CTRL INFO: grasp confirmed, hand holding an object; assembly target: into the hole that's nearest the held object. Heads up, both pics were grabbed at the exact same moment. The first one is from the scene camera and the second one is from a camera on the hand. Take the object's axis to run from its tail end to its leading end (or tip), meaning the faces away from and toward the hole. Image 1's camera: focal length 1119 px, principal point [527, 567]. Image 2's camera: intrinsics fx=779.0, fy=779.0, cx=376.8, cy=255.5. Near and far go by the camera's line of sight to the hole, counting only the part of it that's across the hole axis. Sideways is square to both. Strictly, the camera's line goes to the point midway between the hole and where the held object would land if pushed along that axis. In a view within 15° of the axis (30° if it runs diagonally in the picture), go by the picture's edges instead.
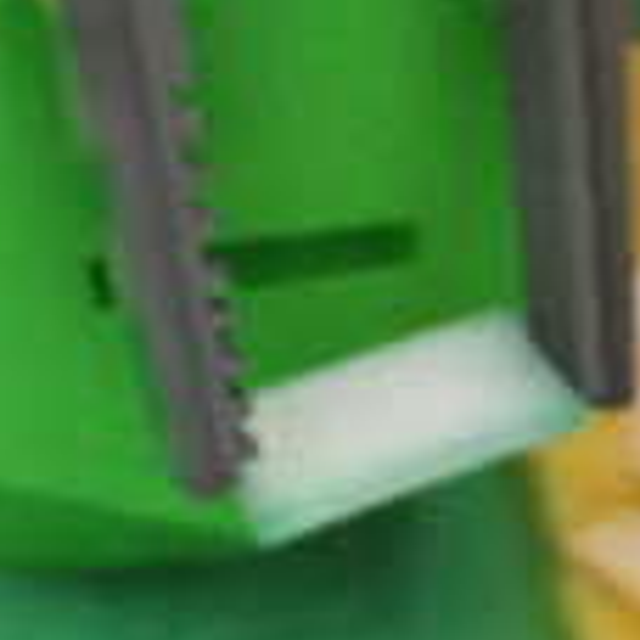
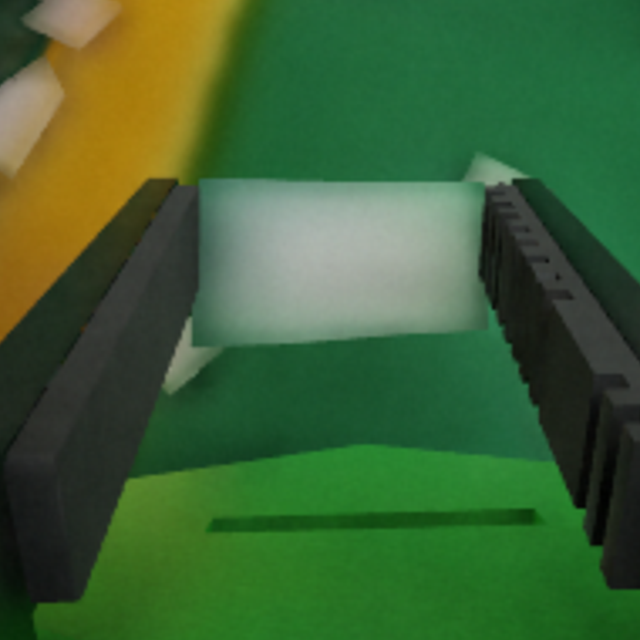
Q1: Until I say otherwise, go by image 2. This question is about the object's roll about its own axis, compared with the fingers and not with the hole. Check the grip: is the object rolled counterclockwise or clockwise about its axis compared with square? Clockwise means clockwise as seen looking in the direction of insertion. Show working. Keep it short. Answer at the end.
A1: Across its leading end, its midline runs from [190, 347] to [484, 338]
Square in the fingers, that would run from [193, 345] to [490, 339]
So it's rolled about 9° counterclockwise
Final answer: Counterclockwise

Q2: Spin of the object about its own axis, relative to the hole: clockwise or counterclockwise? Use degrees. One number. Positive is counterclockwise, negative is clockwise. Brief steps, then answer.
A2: Across its leading end, its midline runs from [190, 347] to [484, 338]
Matched to the hole, that would run from [193, 345] to [491, 339]
So it's rolled about 9° counterclockwise
Final answer: 9

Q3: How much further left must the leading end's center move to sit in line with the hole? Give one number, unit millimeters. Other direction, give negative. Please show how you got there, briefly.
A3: Leading end at [343, 342], hole at [376, 520]
Gap along the axis ≈ 21.9 mm
Pushed straight in, it lands at [345, 516]
Its miss has a component of 30.1 px left
Scale that way ≈ 8.0 px/mm
Offset = 30.1 / 8.0 = 3.8 mm
Final answer: -3.8
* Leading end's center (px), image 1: [360, 363]
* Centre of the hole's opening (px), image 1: [264, 262]
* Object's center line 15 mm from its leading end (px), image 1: [414, 440]
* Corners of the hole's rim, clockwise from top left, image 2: [212, 517], [534, 508], [547, 524], [203, 533]
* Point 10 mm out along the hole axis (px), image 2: [374, 439]
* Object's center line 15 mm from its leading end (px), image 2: [341, 225]
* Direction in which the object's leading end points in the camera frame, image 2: [0.02, 1.00, -0.06]
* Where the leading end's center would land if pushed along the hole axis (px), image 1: [294, 272]

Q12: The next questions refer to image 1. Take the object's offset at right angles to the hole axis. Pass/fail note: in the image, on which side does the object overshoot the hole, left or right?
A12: Right
